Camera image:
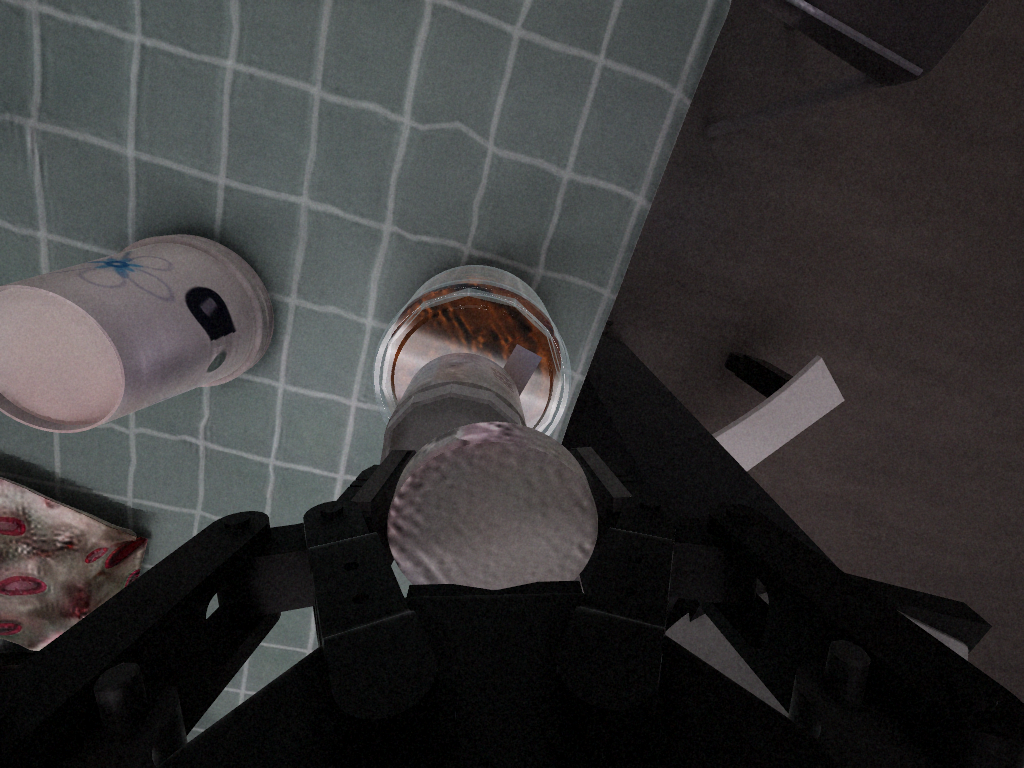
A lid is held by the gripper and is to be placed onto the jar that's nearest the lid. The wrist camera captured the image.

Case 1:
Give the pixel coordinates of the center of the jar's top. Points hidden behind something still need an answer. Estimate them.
(455, 462)
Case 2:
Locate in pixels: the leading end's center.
(493, 509)
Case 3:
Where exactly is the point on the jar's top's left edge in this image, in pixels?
(379, 458)
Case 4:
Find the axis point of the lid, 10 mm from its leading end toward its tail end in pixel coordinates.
(493, 533)
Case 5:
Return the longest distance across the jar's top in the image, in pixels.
149 px
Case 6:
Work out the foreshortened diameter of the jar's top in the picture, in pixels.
129 px
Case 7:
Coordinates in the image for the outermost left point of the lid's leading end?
(393, 505)
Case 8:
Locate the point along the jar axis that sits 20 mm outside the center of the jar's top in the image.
(450, 497)
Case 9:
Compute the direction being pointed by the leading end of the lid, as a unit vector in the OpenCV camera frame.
[-0.04, -0.37, 0.93]
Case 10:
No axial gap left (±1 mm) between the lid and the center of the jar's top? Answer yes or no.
no
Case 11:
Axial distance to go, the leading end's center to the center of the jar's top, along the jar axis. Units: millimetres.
25 mm
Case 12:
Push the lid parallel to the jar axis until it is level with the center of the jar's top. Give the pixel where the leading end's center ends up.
(492, 463)
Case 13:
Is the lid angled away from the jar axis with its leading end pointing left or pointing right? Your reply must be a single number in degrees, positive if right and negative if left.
0
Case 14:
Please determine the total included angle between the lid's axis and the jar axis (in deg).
1°
